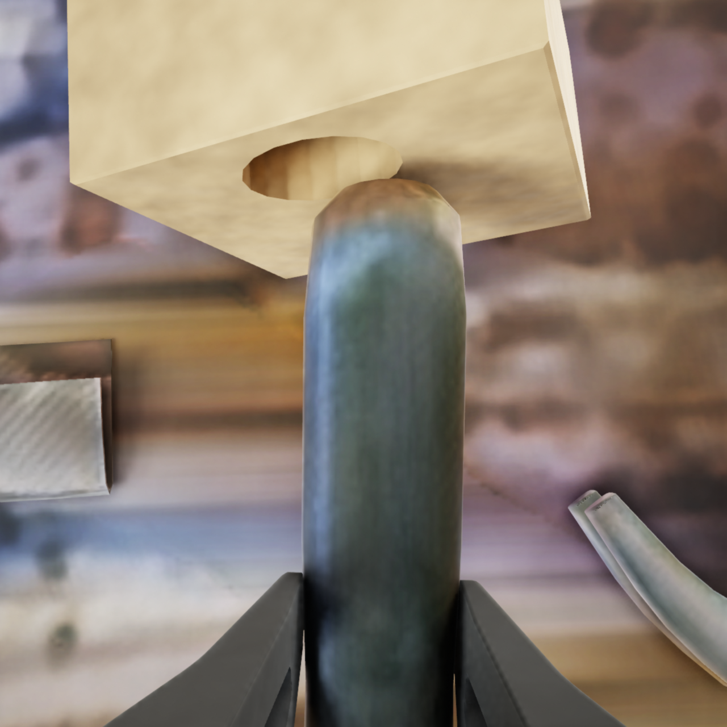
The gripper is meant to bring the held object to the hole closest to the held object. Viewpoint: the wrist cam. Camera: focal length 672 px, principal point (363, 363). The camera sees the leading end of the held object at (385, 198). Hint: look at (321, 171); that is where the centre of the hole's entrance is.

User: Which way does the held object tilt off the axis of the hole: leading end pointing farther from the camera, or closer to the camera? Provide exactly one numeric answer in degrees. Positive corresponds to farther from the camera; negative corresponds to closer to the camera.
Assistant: 1
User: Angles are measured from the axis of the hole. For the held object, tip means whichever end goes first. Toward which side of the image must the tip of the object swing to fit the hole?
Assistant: Left
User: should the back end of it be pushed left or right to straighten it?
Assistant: right
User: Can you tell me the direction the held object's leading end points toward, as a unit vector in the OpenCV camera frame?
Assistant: [0.02, -0.99, 0.17]
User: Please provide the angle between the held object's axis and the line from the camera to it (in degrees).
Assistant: 67
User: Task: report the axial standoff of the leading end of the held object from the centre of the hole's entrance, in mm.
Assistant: 6
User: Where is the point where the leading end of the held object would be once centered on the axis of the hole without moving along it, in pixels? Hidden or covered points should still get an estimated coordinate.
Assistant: (324, 202)
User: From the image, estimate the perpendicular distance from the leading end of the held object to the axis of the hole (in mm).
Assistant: 11
